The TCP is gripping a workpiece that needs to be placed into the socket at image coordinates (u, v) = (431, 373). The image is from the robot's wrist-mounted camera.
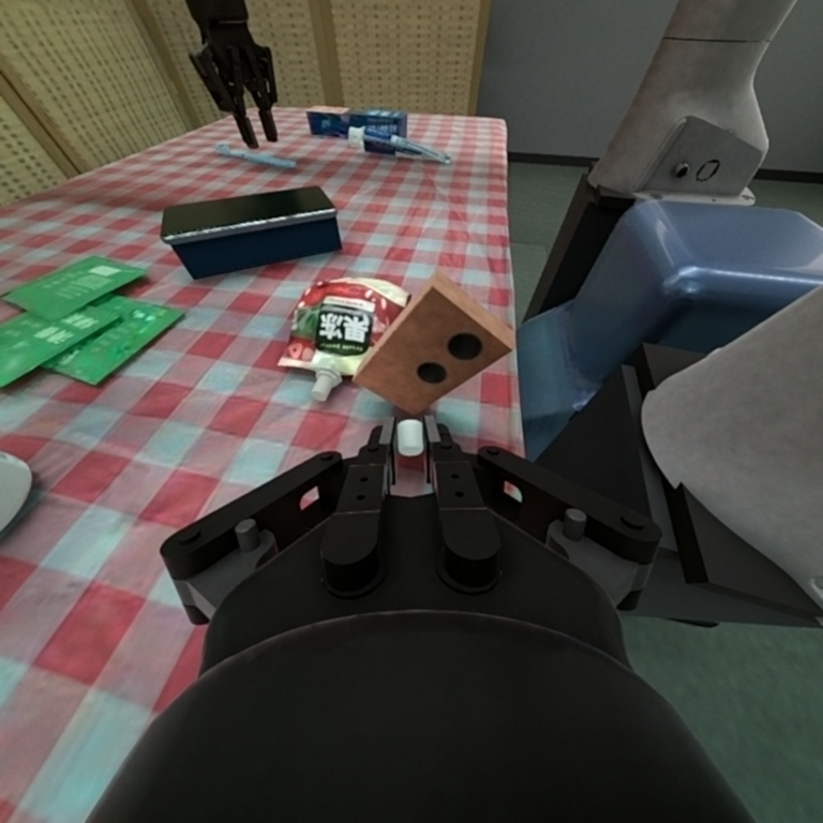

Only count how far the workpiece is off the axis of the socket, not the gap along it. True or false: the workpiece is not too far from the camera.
False
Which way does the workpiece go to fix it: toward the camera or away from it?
Toward the camera, 23.6 mm.
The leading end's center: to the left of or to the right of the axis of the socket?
Left
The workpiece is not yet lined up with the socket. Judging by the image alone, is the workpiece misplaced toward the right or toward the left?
Toward the left
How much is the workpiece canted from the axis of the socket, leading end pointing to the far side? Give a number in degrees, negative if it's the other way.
-2
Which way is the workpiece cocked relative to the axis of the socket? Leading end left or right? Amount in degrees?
13° left
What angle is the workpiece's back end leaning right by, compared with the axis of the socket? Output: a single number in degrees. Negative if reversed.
13
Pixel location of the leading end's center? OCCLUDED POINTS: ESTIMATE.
(410, 425)
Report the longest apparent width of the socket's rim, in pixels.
29
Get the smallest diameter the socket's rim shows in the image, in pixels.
20
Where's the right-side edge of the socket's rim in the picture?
(445, 376)
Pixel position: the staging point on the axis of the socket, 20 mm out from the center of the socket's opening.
(425, 401)
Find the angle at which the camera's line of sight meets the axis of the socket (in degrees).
47
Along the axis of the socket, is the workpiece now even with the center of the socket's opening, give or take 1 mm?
No
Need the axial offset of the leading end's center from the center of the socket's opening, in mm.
22.0
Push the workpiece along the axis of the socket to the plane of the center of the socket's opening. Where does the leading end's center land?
(417, 396)
